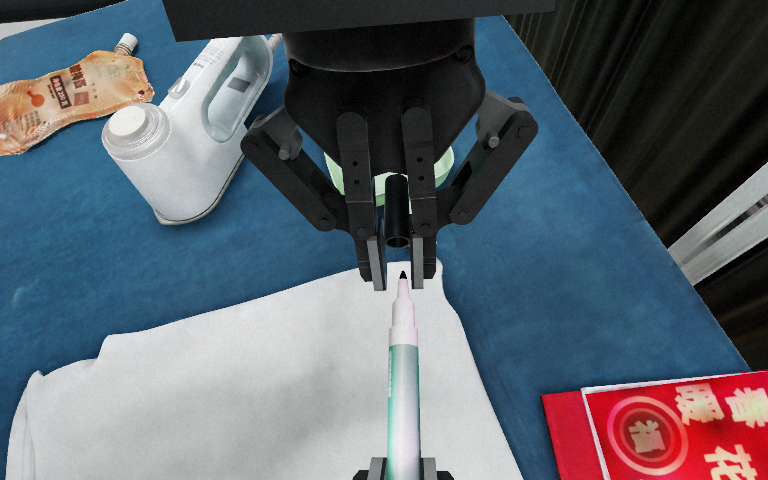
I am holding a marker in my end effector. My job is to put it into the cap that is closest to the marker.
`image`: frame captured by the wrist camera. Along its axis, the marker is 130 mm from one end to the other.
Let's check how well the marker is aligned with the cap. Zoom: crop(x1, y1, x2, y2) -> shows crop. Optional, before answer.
crop(330, 200, 470, 340)
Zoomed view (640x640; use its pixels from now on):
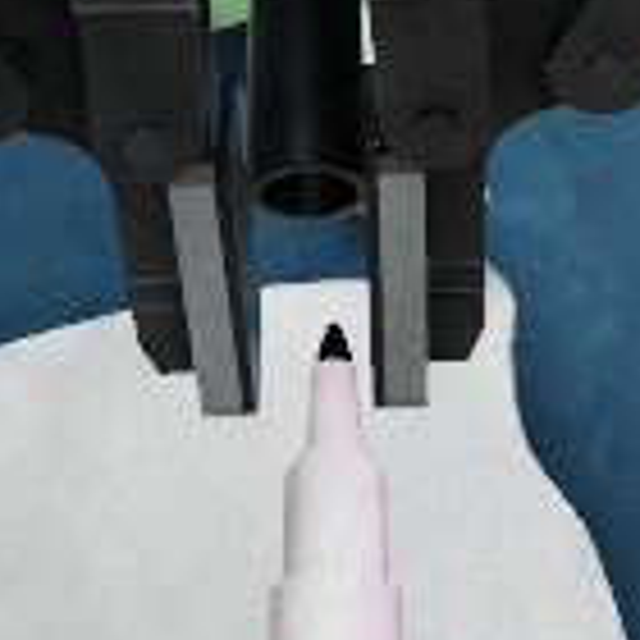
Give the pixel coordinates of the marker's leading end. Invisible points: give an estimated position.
[334, 325]
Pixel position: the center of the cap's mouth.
[309, 194]
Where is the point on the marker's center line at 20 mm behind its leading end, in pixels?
[334, 478]
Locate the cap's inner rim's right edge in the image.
[358, 193]
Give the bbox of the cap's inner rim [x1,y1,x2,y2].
[260, 172, 358, 216]
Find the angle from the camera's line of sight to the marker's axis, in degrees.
61°
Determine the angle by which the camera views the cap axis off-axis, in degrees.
63°
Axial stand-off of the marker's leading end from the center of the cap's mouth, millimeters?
19.0 mm
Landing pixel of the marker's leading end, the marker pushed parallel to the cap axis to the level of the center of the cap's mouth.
[330, 184]
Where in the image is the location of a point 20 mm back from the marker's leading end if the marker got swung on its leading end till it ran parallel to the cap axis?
[338, 484]
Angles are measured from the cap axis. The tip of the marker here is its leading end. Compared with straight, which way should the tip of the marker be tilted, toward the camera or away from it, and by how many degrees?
Toward the camera, 6°
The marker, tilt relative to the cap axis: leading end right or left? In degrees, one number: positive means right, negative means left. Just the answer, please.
1
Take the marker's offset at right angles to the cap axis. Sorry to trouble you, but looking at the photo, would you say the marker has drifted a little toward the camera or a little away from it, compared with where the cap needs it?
toward
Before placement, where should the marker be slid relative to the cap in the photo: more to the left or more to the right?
It should be slid more to the left.
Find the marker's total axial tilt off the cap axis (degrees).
6°
